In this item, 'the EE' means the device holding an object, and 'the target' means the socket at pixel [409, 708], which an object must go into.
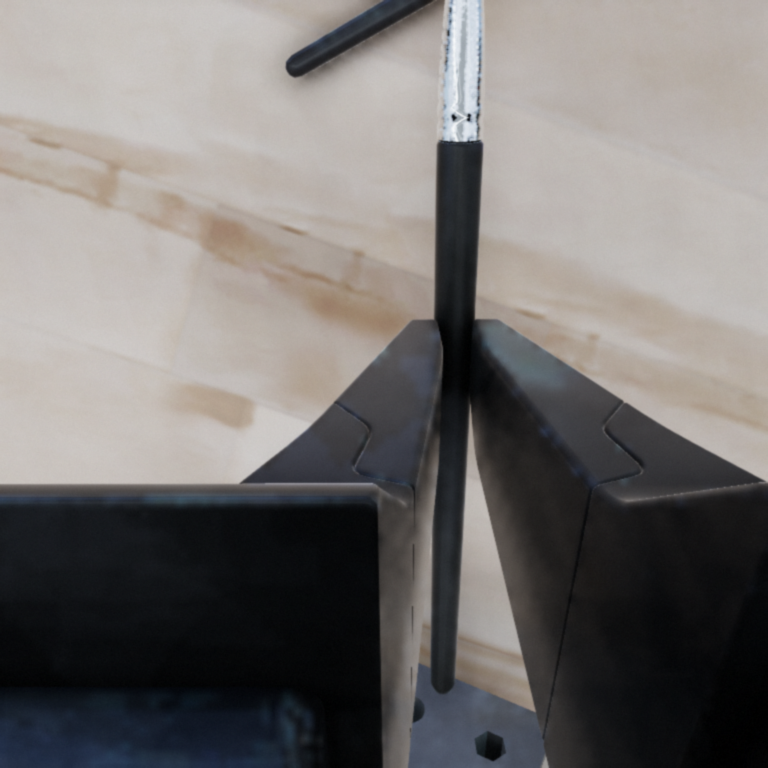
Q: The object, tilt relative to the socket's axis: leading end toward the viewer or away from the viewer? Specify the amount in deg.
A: 0°
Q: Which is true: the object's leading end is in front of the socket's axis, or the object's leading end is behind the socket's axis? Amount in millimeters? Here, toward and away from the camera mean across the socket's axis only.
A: 0 mm
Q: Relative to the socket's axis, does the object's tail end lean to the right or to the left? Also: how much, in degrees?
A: 1° left
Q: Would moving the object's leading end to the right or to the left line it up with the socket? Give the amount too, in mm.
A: 7 mm left
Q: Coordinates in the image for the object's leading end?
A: [442, 688]
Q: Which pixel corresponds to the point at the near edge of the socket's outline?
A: [408, 723]
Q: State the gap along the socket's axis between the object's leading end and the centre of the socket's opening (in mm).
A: 7
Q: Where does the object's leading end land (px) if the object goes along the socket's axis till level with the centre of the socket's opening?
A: [441, 712]
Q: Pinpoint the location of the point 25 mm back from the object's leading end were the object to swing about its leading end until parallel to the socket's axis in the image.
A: [447, 595]
